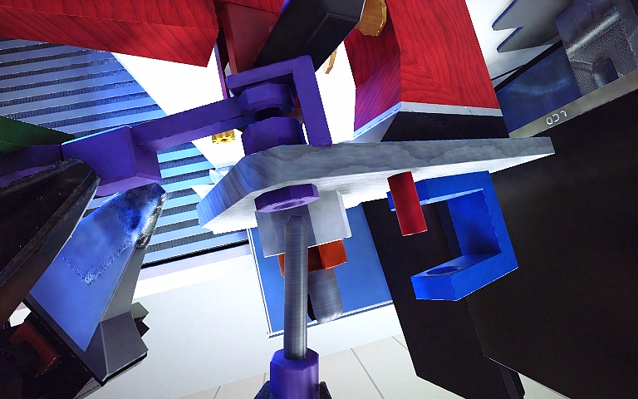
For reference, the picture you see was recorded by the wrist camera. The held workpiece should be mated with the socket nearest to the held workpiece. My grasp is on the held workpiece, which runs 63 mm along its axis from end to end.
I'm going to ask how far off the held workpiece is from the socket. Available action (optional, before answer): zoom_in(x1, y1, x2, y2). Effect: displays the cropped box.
zoom_in(230, 160, 380, 310)
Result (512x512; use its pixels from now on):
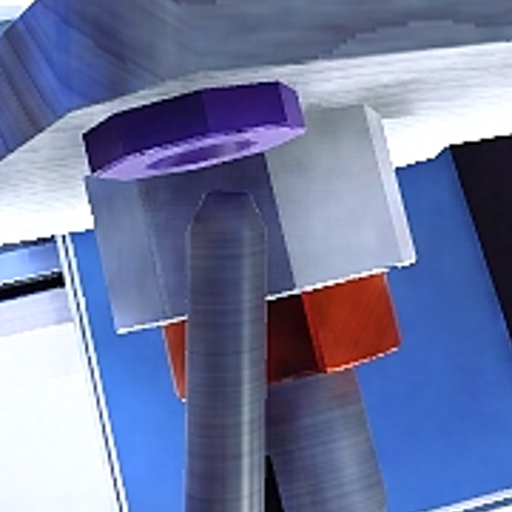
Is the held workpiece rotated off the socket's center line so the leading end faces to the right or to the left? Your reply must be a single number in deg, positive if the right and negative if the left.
13
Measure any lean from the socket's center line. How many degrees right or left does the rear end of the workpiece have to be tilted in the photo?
13° right.
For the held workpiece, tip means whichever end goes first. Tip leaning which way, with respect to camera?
Toward the camera.
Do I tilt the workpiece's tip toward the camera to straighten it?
No.
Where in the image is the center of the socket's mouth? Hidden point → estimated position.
[201, 155]
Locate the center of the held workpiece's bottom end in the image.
[227, 190]
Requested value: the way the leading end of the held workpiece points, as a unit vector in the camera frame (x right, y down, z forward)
[0.01, -1.00, 0.04]
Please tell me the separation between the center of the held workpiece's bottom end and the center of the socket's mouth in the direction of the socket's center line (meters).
0.004
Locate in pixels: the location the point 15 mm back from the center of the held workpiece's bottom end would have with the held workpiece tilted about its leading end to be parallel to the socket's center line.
[266, 358]
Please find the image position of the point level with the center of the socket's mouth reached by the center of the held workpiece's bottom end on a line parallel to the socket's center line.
[218, 151]
